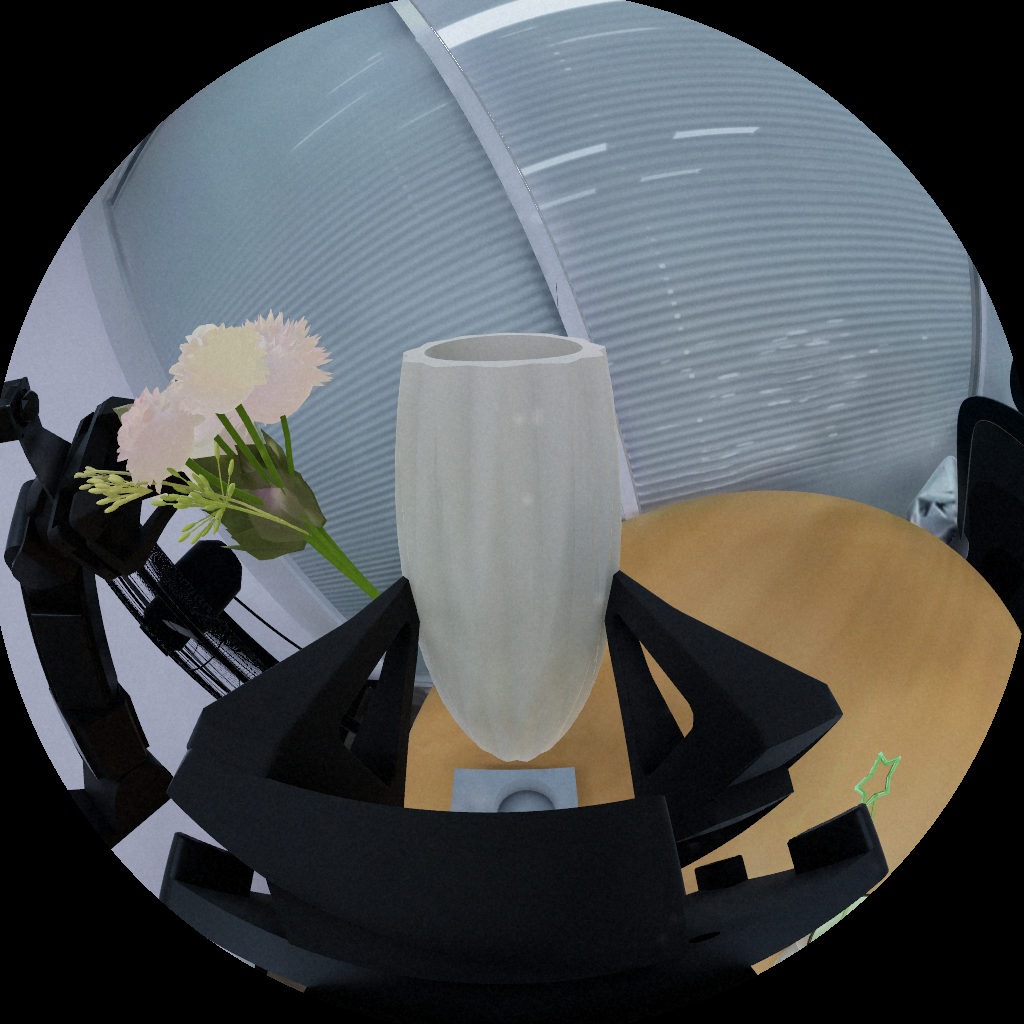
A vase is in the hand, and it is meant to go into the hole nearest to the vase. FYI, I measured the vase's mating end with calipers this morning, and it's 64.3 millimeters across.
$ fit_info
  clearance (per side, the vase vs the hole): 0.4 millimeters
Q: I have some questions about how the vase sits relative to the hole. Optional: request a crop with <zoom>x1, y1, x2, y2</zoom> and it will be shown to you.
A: <zoom>290, 320, 880, 910</zoom>
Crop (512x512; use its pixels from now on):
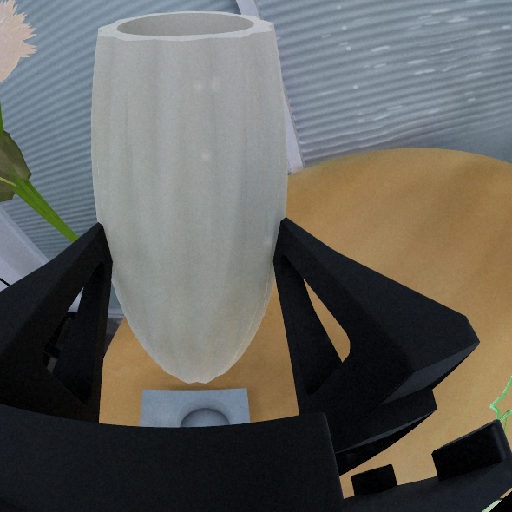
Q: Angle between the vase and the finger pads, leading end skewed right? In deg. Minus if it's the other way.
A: 0
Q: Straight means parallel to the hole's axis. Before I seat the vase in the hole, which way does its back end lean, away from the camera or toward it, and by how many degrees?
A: Toward the camera, by 10 degrees.
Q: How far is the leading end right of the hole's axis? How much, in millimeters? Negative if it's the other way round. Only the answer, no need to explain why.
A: -4.4
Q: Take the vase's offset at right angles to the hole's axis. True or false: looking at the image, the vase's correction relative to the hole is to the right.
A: True
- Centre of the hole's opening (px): (204, 421)
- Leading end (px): (196, 353)
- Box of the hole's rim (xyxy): [177, 398, 233, 445]
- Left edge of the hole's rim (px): (176, 422)
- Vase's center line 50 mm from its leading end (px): (195, 326)
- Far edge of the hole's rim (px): (203, 398)
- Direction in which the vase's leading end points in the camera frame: [0.02, 0.81, 0.58]
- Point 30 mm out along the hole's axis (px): (204, 413)
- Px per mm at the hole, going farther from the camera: 0.7
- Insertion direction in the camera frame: [0.04, 0.90, 0.44]
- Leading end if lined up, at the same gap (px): (202, 352)
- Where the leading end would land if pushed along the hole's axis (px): (201, 421)
